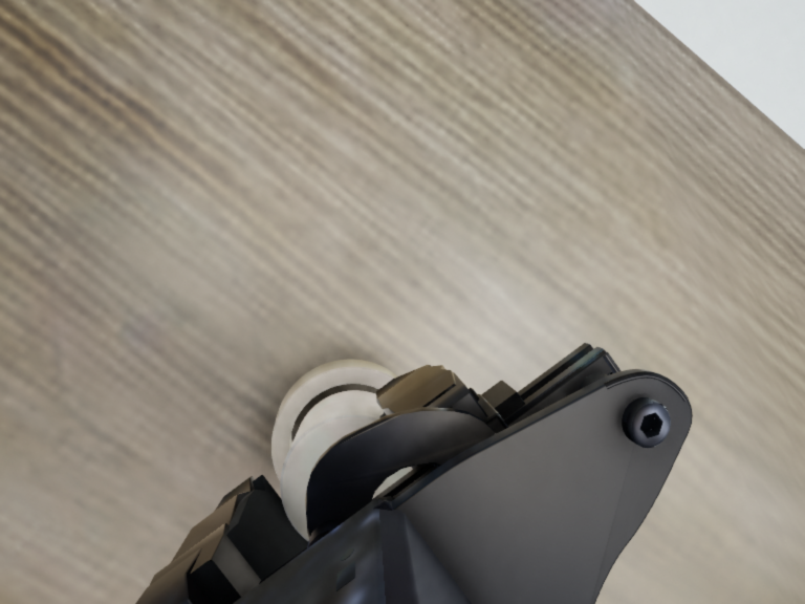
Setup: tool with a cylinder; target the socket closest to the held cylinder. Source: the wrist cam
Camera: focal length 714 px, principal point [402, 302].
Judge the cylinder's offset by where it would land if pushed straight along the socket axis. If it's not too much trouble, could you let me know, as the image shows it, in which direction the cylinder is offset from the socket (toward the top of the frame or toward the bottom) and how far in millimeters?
Toward the top of the frame, 1.7 mm
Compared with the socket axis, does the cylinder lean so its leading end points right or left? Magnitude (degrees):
4° right
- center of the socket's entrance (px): [352, 445]
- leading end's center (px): [354, 449]
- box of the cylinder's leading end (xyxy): [294, 390, 414, 508]
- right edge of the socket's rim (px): [414, 443]
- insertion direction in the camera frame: [-0.13, -0.05, 0.99]
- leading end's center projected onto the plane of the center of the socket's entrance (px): [352, 439]
